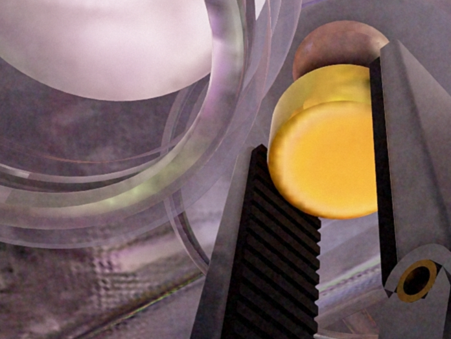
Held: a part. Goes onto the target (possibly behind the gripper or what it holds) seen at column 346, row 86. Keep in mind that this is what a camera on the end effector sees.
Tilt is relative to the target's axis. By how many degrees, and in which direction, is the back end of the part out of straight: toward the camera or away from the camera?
6°, away from the camera
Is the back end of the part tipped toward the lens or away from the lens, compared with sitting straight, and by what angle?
Away from the lens, 6°
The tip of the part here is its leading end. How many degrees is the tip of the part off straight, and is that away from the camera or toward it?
6°, toward the camera
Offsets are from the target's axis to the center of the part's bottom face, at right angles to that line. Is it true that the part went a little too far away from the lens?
Yes
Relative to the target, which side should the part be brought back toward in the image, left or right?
Right
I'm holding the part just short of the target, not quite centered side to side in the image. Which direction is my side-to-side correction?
Rightward.
